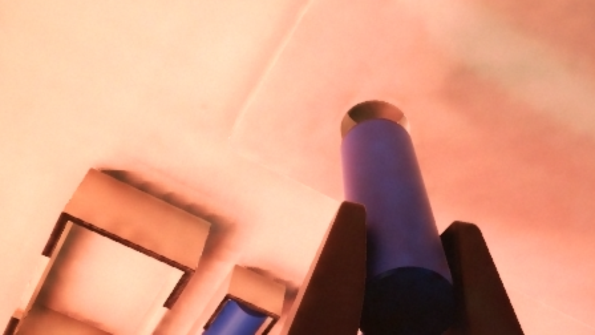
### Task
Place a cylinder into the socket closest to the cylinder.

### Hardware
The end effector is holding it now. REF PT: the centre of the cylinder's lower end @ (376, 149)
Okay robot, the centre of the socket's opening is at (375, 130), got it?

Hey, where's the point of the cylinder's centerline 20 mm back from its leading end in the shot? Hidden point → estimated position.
(386, 201)

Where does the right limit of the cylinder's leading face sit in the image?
(412, 149)

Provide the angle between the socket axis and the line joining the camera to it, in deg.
33

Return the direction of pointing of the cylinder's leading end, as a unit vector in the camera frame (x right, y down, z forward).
[-0.06, -0.42, 0.91]

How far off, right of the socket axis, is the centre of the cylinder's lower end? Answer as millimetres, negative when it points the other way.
+0.5

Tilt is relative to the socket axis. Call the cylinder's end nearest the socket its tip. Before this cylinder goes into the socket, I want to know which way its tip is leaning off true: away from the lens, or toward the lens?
Away from the lens

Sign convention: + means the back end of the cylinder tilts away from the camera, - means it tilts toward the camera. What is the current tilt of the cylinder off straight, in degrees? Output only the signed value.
-5

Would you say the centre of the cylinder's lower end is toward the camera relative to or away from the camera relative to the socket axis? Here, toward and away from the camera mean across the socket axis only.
Toward

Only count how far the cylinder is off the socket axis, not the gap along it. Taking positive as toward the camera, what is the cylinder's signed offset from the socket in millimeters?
+10.3 mm
